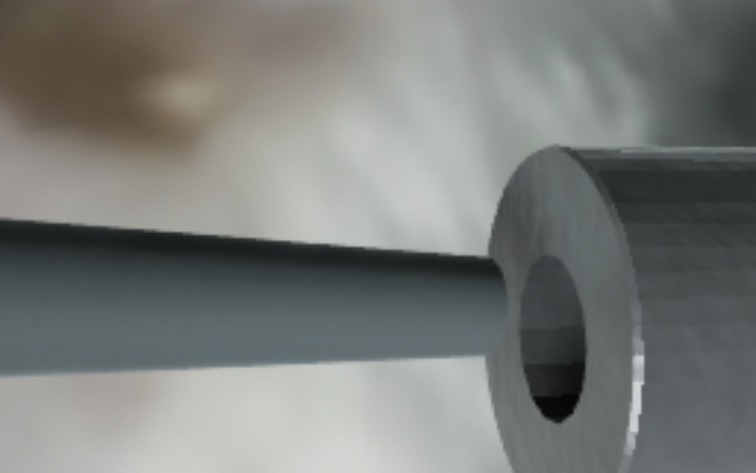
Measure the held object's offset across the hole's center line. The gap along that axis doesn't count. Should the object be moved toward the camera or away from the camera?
away from the camera
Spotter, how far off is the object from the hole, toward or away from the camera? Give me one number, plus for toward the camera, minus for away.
+3.2 mm
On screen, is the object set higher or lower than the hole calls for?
higher
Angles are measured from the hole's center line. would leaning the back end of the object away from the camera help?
yes
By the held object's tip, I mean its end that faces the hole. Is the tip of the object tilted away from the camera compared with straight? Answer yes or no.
yes
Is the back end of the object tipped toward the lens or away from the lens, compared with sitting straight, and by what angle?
Toward the lens, 4°
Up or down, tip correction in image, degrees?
Up 3°
